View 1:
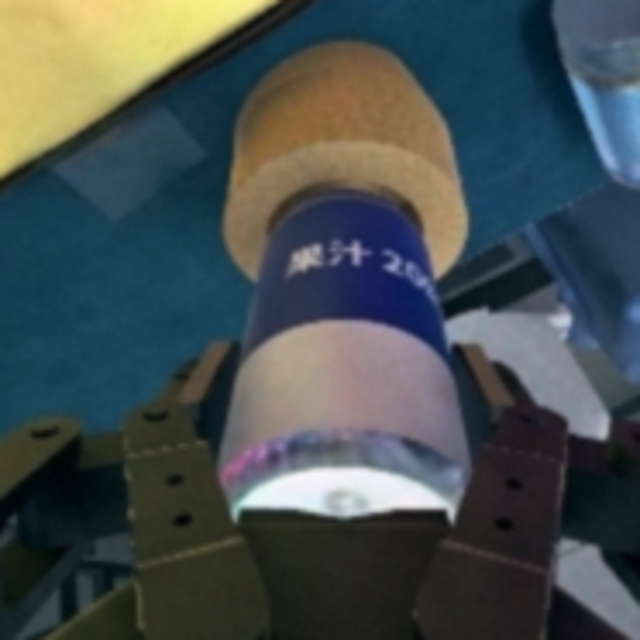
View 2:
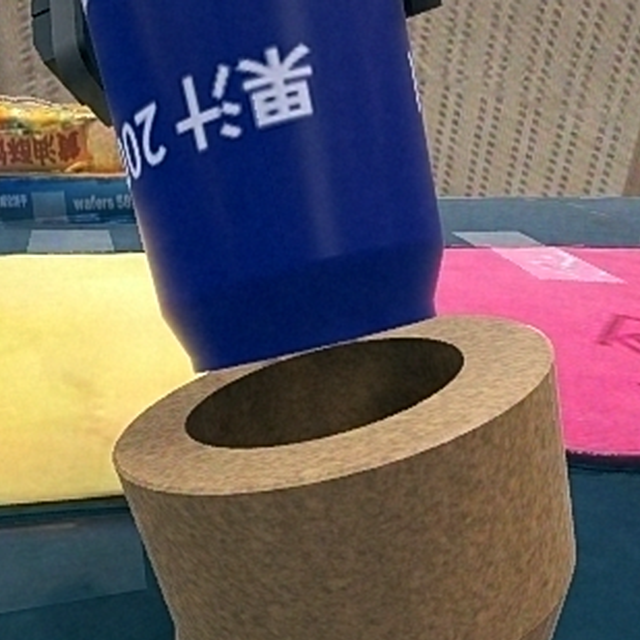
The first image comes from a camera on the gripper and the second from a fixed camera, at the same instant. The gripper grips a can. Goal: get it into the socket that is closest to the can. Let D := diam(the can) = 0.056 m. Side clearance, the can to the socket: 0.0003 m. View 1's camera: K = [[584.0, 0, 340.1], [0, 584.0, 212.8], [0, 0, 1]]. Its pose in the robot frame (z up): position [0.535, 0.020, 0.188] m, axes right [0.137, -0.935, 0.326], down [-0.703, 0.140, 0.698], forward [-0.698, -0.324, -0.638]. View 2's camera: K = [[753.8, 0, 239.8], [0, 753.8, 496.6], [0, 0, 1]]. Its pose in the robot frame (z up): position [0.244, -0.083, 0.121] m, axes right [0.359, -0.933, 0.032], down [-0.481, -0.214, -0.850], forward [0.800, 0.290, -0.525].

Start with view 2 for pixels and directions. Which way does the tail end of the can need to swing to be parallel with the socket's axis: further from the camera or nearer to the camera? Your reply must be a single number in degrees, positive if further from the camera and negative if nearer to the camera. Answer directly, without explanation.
-13

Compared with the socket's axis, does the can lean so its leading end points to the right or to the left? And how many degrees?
2 deg left

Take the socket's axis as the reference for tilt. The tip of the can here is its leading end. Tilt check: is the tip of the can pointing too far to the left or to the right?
left

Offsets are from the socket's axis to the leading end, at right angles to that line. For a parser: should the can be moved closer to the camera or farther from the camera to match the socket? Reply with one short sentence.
It should be moved closer to the camera.

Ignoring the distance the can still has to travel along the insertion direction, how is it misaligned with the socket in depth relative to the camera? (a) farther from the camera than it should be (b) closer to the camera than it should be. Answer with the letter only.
a
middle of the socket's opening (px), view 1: x=345, y=238
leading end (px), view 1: x=345, y=249
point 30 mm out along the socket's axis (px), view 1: x=346, y=306
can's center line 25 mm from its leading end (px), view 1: x=345, y=296
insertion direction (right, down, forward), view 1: [-0.01, -0.71, 0.71]
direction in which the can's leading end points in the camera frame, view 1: [0.01, -0.53, 0.85]
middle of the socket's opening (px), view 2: x=319, y=386
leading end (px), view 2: x=312, y=344
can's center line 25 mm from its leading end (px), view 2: x=285, y=216
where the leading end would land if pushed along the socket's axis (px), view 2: x=321, y=382
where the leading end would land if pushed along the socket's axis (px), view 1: x=345, y=233
